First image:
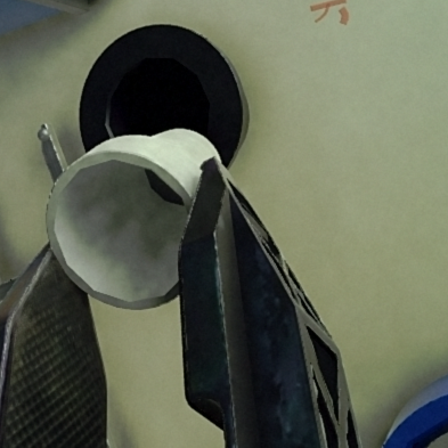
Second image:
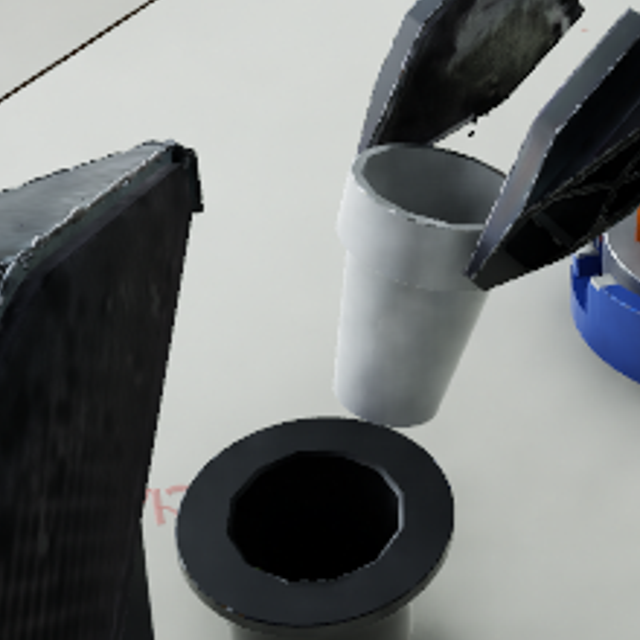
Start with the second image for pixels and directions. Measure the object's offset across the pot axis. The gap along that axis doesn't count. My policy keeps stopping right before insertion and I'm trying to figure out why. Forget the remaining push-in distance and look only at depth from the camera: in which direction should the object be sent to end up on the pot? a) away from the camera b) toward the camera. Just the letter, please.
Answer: b
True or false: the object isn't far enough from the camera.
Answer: False
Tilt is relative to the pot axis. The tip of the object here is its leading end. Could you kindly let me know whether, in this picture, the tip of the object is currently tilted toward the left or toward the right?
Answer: The tip is tilted toward the left.
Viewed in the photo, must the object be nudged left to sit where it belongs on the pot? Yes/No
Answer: Yes
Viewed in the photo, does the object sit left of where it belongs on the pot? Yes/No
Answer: No
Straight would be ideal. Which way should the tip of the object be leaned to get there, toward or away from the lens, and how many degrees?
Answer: Away from the lens, 8.2°
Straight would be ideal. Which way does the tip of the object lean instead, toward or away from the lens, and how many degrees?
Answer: Toward the lens, 8.2°
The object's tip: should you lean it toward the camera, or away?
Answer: away
